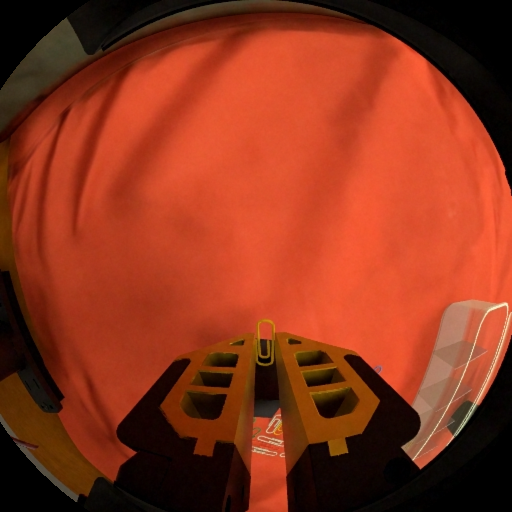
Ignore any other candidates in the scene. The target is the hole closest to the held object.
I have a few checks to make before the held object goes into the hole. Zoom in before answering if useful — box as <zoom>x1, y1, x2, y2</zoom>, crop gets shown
<zoom>200, 330, 300, 430</zoom>
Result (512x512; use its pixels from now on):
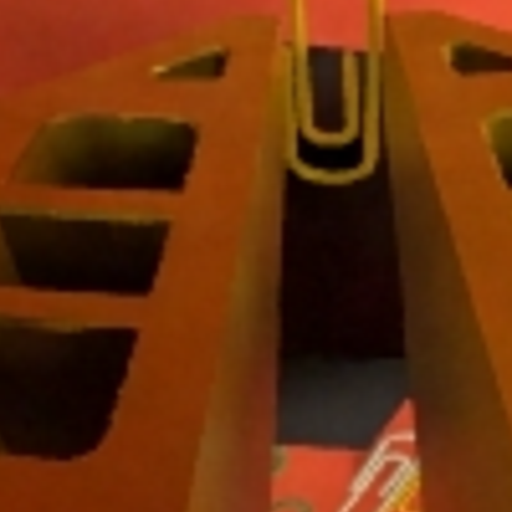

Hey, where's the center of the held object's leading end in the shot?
(331, 180)

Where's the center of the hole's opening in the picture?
(300, 154)

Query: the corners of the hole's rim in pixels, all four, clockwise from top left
(235, 122), (367, 137), (368, 185), (231, 171)

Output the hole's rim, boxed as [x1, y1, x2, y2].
[231, 122, 368, 185]

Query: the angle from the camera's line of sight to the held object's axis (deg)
32.3°

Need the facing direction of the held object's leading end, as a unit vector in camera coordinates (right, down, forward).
[0.05, 0.88, 0.47]

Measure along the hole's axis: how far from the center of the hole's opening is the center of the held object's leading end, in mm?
2 mm

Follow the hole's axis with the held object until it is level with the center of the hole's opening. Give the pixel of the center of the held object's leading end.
(327, 190)

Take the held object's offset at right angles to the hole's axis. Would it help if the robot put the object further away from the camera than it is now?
Yes

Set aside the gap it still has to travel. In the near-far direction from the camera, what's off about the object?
It's too near the camera.

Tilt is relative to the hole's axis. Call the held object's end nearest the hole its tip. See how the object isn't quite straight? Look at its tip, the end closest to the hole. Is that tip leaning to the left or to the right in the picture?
Right

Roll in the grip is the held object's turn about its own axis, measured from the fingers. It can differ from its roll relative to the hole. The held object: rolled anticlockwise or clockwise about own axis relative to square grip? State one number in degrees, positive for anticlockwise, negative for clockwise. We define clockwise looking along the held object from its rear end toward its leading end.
-5.6

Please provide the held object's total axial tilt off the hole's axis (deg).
12.1°
